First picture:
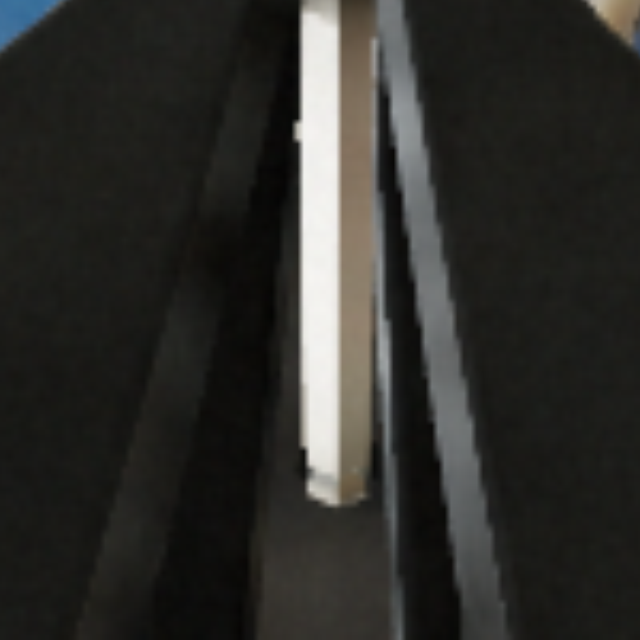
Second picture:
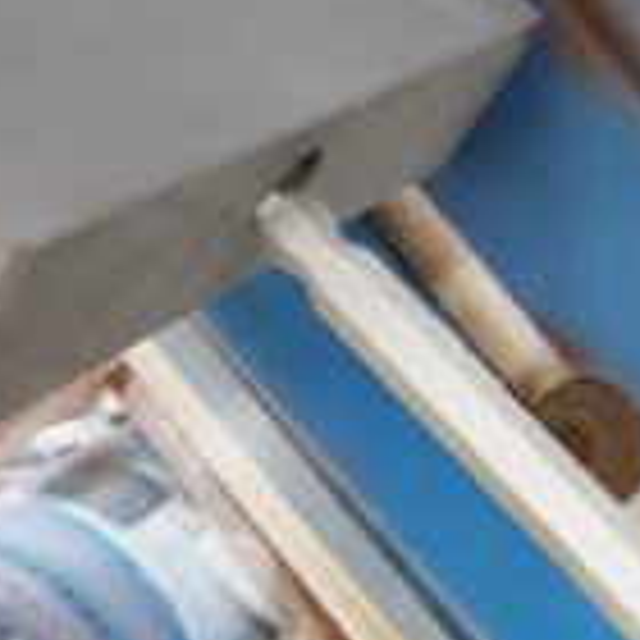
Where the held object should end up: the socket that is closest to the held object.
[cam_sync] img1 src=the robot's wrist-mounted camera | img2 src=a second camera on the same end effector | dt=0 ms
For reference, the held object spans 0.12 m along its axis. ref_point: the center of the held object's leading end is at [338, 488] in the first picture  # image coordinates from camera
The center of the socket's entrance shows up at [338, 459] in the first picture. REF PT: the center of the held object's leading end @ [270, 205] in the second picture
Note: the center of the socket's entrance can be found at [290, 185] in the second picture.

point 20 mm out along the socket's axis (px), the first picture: [339, 318]
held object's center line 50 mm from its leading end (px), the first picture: [338, 161]
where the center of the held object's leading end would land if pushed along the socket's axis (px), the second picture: [265, 200]
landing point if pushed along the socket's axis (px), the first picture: [338, 491]
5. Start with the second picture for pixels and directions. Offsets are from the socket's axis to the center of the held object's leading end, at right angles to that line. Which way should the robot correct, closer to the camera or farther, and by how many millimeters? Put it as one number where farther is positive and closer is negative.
+2.8 mm
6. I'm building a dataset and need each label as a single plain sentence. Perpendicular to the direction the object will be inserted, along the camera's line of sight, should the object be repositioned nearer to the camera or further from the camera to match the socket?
It should be repositioned further from the camera.
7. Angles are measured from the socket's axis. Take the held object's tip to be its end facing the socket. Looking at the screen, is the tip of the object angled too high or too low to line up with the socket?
Too high
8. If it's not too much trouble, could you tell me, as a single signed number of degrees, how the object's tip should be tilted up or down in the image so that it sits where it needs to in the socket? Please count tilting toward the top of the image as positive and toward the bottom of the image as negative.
-4°
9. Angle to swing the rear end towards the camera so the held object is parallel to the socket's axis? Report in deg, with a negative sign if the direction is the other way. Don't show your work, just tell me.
-7
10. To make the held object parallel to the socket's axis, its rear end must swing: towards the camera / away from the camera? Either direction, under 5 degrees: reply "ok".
away
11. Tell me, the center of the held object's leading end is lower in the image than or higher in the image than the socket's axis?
lower
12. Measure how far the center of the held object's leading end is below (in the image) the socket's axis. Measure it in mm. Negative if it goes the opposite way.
2.0
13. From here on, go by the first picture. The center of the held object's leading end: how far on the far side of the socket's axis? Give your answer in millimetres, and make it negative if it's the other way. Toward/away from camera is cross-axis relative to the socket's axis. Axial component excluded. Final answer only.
-3.4
